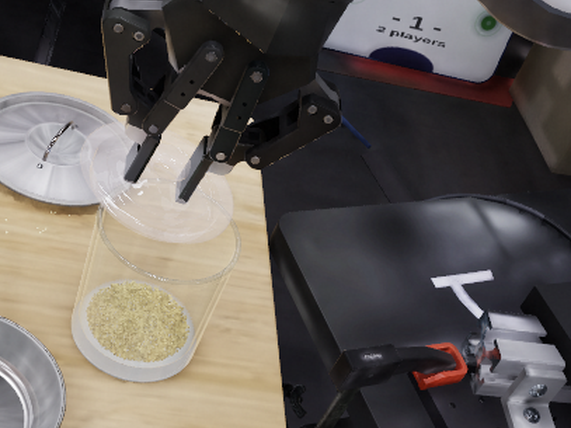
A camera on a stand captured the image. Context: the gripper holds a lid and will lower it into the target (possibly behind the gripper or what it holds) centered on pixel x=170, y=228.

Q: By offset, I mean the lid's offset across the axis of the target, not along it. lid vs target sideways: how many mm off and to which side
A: 16.8 mm, left

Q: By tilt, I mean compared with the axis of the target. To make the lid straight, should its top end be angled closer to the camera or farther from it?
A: It should be angled closer to the camera.

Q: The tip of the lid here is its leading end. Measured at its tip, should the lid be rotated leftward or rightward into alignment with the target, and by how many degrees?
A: Rightward, 9°

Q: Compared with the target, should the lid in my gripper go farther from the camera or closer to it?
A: It should go closer to the camera.
